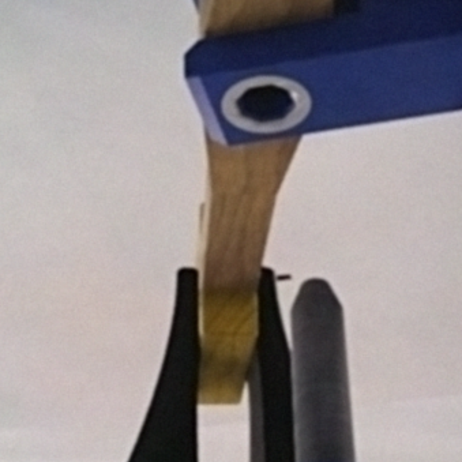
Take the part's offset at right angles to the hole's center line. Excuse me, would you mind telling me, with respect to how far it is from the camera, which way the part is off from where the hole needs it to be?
Too near the camera
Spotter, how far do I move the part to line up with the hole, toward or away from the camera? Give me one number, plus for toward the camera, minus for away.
-3.8 mm
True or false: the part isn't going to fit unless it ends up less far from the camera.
False
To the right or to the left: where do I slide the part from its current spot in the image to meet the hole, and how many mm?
To the left, 5.5 mm
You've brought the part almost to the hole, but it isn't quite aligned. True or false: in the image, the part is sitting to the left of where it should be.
False
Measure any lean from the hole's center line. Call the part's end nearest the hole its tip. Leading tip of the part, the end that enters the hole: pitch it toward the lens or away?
Toward the lens
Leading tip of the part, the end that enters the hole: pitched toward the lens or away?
Away
